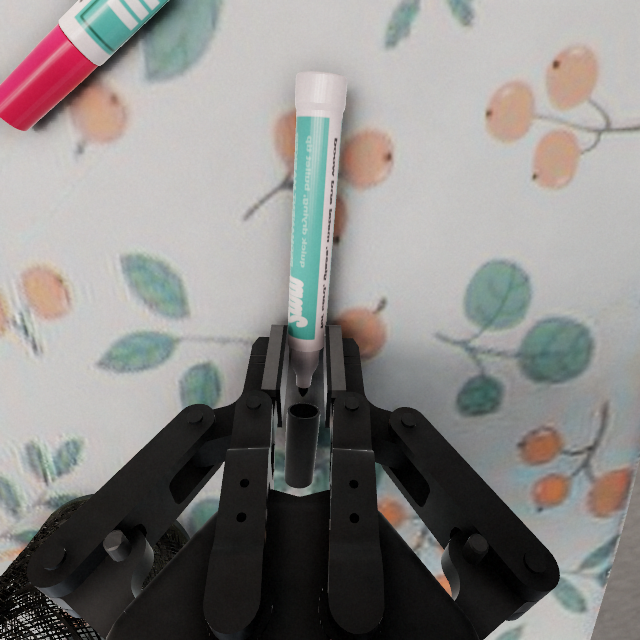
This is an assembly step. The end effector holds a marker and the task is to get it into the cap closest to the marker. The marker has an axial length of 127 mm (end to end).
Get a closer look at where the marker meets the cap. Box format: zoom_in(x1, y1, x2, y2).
zoom_in(230, 340, 340, 450)
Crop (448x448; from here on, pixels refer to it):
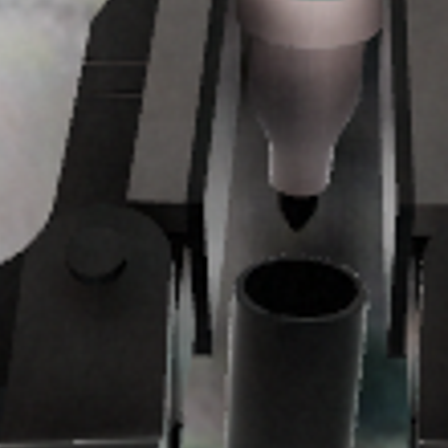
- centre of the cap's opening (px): [300, 287]
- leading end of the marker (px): [296, 227]
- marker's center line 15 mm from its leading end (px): [303, 109]
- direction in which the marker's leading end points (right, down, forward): [-0.07, 0.92, 0.38]
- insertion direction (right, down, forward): [-0.08, 0.95, 0.29]
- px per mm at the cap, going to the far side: 4.5
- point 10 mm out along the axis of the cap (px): [306, 206]
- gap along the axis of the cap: 6.3 mm
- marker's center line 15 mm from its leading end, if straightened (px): [305, 104]
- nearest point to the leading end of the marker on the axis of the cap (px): [304, 237]
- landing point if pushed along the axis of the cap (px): [292, 277]
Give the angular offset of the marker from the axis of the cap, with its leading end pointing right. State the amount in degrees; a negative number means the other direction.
1
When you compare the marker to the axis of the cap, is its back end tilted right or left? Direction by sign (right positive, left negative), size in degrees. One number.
-1
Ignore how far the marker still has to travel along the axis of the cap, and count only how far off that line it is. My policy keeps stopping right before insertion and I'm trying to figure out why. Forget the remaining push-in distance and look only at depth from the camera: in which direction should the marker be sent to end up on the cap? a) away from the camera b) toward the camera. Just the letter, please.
b
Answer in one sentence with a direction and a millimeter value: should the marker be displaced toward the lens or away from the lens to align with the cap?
It should be displaced 2.2 mm toward the lens.
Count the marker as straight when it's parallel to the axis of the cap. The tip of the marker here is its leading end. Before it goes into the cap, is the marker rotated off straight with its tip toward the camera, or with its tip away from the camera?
It's rotated with its tip away from the camera.
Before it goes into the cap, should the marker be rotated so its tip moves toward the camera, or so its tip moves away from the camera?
It should be rotated so its tip moves toward the camera.
